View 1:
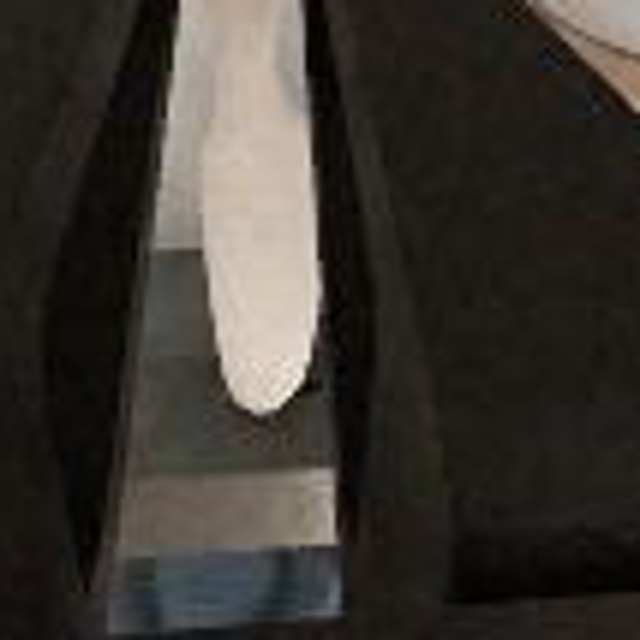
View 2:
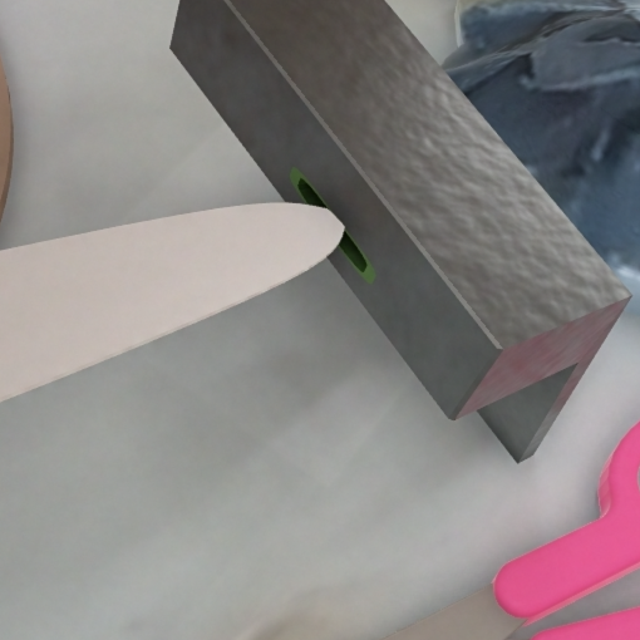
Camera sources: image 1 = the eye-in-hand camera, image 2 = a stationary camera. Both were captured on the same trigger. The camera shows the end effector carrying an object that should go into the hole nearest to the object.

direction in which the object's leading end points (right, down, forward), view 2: [0.63, -0.36, 0.69]
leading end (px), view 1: (266, 407)
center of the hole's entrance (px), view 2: (331, 224)
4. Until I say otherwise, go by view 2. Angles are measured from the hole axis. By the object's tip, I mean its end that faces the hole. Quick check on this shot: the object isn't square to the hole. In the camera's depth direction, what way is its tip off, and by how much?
Away from the camera, 2°
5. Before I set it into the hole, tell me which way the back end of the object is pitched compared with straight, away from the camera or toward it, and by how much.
Toward the camera by 2°
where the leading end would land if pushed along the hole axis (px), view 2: (346, 216)
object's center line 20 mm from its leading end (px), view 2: (204, 259)
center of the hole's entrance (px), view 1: (276, 388)
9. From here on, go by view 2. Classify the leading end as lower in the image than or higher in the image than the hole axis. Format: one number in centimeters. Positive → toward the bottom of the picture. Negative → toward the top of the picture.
-0.06
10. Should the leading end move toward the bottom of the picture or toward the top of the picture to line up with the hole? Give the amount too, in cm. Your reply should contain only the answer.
0.06 cm down
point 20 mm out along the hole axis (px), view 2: (200, 257)
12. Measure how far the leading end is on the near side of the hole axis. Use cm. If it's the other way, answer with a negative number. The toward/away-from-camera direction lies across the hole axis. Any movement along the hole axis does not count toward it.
0.38
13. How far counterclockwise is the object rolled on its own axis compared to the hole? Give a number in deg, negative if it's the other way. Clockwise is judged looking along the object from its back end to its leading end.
6
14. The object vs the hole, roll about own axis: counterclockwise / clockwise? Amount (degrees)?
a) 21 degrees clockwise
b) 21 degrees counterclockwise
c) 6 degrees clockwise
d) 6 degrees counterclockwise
d
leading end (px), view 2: (334, 219)
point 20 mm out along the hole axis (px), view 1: (282, 324)
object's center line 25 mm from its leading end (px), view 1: (266, 326)
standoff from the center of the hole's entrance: 0.19 cm
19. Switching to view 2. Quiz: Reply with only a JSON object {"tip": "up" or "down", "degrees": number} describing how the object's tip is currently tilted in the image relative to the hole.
{"tip": "up", "degrees": 2}
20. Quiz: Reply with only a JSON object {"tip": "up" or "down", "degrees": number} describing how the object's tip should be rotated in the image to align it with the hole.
{"tip": "down", "degrees": 2}
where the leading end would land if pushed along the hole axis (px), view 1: (266, 413)
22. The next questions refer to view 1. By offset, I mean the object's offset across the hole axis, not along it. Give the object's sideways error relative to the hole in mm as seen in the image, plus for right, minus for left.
-1.2 mm
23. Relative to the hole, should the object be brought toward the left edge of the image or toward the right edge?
It should be brought toward the right edge.
